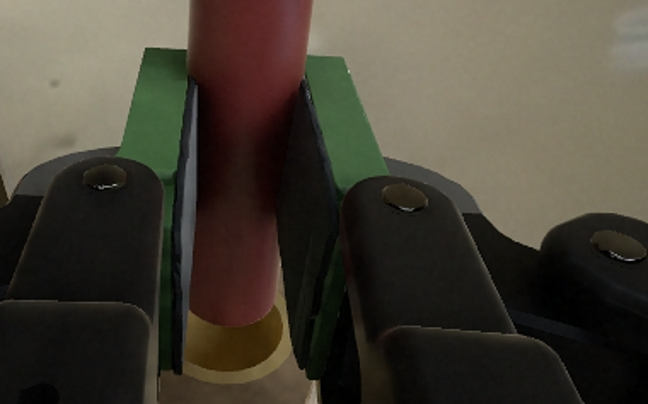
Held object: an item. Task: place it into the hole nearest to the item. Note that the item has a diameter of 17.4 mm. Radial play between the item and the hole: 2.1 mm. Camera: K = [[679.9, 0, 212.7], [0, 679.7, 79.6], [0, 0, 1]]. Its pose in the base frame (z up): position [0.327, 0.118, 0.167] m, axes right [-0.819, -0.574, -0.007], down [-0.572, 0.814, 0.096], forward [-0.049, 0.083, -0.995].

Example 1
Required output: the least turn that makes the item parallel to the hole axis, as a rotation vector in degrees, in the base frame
[1, 0, 0]
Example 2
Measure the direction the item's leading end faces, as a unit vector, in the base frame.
[-0.49, 0.78, -0.38]
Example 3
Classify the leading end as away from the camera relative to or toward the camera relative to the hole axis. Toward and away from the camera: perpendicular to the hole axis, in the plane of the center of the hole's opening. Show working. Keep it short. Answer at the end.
Leading end at [227, 291], hole at [223, 321]
Gap along the axis ≈ 5.7 mm
Pushed straight in, it lands at [226, 314]
Its miss has a component of 7.7 px away from the camera
Scale that way ≈ 4.19 px/mm
Offset = 7.7 / 4.19 = 1.8 mm
Answer: away
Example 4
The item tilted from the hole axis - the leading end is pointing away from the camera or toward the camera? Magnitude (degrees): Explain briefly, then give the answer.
Leading end at [227, 291]
50 mm back along its center line: [247, 39]
If it were straight, that would be at [248, 37]
The difference has a component of 1.6 px toward the camera
At about 2.74 px/mm, that's 1.6 / 2.74 = 0.6 mm
Its tail end leans asin(0.6 / 50) = 1° that way, so its leading end points away from the camera
Answer: away, 1 degree
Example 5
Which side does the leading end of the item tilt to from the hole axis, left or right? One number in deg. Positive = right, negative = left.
0
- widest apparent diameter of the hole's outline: 120 px
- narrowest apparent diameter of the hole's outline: 92 px
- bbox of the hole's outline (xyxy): [163, 278, 283, 371]
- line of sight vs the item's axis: 45 degrees
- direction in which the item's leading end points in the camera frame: [-0.05, 0.88, 0.47]
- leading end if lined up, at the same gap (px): [225, 298]
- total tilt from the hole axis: 1 degree
